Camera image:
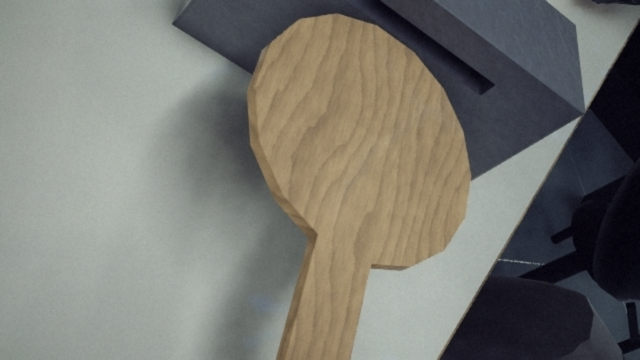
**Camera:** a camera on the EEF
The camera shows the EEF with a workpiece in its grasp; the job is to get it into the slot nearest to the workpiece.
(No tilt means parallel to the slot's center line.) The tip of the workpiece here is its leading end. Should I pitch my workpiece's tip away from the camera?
Yes.

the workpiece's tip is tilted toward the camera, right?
yes

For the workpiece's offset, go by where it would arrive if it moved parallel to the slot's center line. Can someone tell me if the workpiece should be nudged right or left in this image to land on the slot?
It should be nudged right.

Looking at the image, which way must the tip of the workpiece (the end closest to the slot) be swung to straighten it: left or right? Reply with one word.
left

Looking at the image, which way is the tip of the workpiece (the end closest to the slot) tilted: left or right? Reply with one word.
right

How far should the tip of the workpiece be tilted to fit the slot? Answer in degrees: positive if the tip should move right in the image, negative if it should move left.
-5°

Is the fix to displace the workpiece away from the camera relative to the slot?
No

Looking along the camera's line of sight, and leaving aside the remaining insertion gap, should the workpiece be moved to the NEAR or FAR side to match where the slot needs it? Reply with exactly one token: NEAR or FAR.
NEAR
